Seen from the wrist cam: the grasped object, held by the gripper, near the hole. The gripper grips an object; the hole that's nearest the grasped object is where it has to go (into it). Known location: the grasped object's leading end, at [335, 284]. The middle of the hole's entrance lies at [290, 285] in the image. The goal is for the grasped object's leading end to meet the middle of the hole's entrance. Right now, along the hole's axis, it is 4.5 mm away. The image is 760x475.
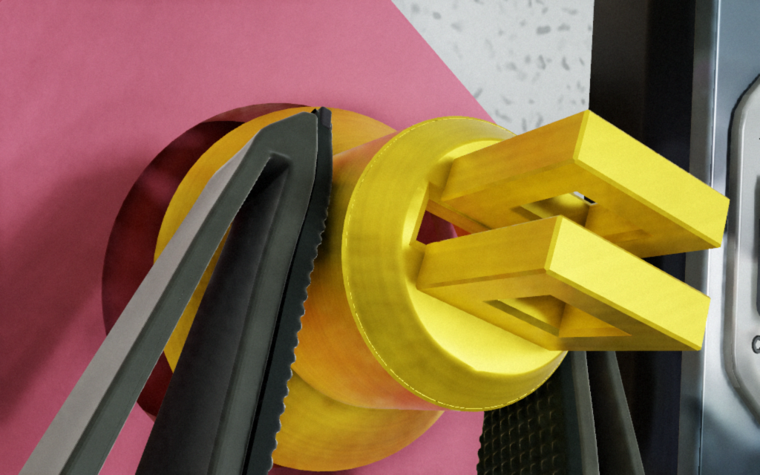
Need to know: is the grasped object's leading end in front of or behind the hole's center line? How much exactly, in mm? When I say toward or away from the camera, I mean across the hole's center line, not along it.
behind, 5.1 mm
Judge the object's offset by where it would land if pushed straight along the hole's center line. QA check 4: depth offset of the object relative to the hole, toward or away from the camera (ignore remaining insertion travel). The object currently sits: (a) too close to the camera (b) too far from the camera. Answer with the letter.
b
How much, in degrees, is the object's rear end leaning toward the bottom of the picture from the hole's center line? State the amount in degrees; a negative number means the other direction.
-8
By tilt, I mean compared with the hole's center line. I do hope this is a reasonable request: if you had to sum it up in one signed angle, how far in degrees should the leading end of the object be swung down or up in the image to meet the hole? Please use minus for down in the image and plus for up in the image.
+8°
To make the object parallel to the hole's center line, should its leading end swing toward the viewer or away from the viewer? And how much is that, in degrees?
toward, 2°
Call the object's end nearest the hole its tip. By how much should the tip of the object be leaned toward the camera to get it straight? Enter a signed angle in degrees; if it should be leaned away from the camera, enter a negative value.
2°
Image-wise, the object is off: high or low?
High
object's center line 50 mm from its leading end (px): [562, 246]
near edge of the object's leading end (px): [154, 254]
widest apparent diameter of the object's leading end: 364 px
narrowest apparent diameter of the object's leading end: 329 px
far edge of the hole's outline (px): [439, 310]
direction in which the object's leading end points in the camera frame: [-0.48, 0.12, 0.87]
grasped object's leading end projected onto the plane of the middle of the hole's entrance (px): [322, 282]
